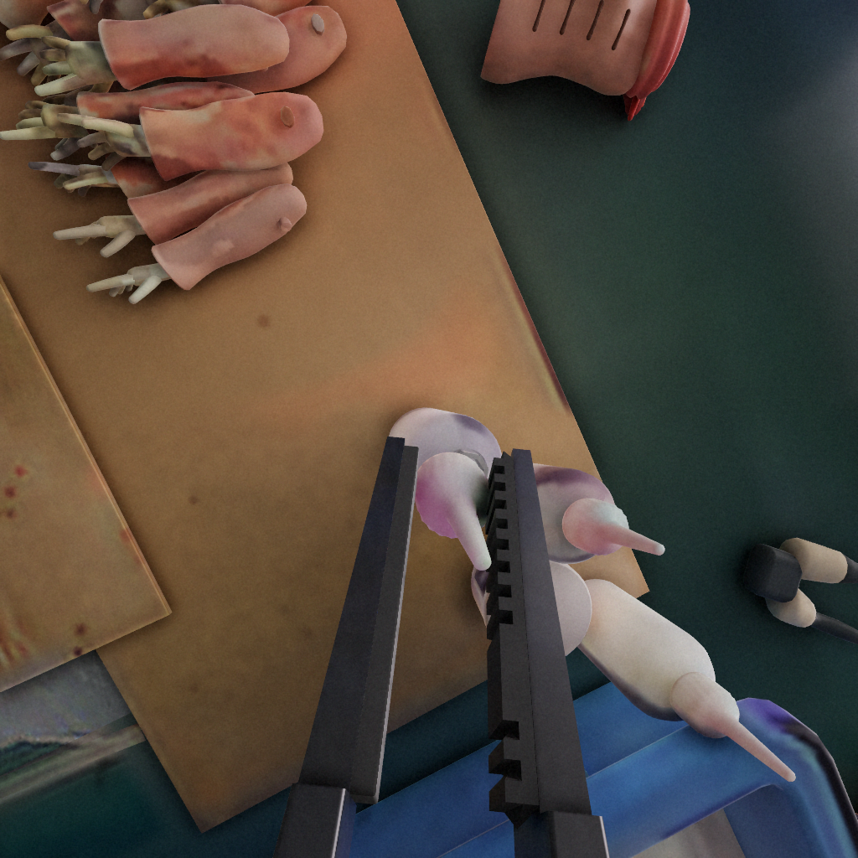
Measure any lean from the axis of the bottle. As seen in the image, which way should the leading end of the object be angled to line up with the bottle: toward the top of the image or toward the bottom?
bottom
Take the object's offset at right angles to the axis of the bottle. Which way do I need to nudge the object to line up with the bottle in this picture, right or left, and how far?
Right, 10.0 mm
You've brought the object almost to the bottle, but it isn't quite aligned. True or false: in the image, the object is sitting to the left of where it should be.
True
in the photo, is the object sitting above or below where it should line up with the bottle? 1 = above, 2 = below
1
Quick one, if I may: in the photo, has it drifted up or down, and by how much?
Up, 1.8 mm
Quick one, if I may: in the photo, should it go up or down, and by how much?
Down, 1.8 mm
